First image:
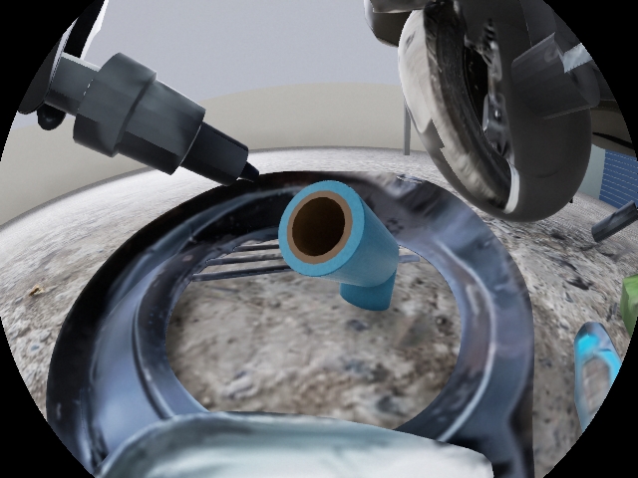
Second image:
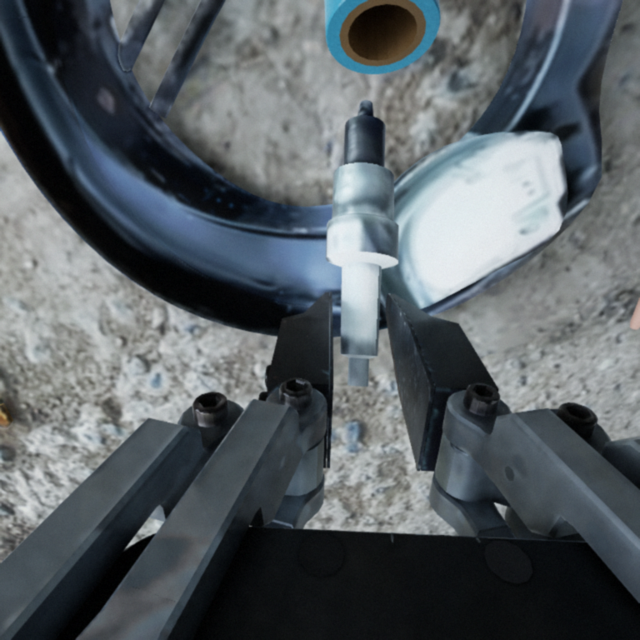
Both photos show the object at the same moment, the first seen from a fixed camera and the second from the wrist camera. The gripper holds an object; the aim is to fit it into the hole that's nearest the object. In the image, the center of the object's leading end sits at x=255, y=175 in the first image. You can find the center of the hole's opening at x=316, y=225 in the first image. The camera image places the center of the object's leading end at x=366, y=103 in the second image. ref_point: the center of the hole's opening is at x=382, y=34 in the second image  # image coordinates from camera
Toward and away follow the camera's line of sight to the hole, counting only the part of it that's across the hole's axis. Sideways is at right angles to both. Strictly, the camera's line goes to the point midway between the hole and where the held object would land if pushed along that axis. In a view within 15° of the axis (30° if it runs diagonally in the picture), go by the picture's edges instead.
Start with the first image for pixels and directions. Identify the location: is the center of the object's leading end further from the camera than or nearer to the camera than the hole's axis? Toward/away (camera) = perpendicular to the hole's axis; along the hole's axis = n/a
further
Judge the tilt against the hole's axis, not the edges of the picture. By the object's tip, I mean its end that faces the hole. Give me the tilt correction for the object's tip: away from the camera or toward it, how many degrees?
Away from the camera, 3.1°
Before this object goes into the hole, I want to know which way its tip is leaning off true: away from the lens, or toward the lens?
Toward the lens
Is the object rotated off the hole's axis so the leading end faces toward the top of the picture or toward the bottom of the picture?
up
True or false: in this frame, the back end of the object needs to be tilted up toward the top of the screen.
True
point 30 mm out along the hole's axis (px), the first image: x=259, y=192
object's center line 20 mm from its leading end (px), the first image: x=198, y=145
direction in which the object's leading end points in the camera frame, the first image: [0.56, 0.23, 0.79]
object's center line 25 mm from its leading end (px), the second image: x=364, y=181
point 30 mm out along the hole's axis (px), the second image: x=386, y=118
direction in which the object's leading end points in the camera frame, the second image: [0.03, -0.99, 0.10]
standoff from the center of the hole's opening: 28 mm
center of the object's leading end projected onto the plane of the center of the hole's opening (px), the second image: x=362, y=21
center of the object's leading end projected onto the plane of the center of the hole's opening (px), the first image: x=307, y=208
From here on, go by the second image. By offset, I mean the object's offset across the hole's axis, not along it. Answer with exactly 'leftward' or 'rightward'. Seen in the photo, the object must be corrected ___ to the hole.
rightward
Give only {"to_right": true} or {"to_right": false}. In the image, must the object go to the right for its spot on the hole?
{"to_right": true}
